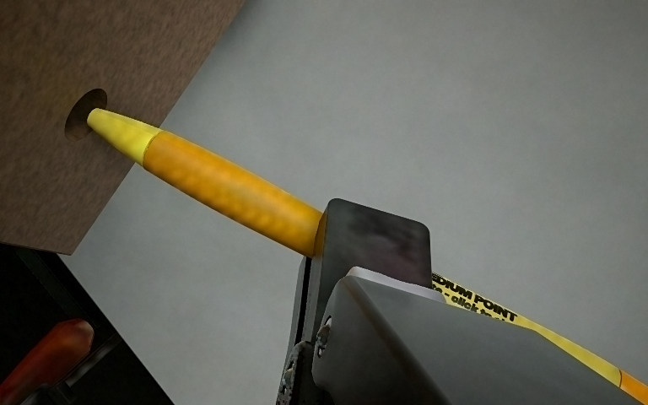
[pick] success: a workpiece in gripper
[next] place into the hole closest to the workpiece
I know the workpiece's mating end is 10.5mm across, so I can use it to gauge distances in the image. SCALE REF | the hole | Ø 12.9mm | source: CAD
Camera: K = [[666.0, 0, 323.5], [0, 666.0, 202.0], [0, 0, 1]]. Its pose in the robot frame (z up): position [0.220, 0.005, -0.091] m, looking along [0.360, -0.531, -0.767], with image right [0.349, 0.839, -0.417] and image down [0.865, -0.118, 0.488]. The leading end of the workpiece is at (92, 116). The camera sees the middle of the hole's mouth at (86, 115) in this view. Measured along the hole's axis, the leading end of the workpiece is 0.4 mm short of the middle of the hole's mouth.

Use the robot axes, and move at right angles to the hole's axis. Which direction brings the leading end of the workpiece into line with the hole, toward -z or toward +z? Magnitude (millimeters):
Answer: 1.5 mm +z
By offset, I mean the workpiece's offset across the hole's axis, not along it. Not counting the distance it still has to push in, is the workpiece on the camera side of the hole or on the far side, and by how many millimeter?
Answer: On the far side, 1.6 mm.
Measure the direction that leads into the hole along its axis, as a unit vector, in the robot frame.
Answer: [-0.71, -0.71, 0.00]
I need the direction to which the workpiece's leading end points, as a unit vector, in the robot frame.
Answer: [-0.68, -0.73, 0.07]
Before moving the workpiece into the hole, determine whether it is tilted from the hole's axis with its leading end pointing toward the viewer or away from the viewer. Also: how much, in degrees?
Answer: 1° toward
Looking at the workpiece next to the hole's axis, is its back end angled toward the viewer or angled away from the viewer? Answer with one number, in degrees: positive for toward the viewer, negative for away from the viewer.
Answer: -1
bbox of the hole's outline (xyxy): [64, 88, 107, 141]
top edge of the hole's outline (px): (103, 89)
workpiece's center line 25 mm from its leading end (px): (193, 170)
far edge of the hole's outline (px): (98, 122)
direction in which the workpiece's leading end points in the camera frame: [-0.88, -0.47, 0.09]
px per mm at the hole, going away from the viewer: 2.3
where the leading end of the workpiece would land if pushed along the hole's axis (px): (90, 115)
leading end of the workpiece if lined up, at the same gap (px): (88, 116)
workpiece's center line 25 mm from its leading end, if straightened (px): (187, 177)
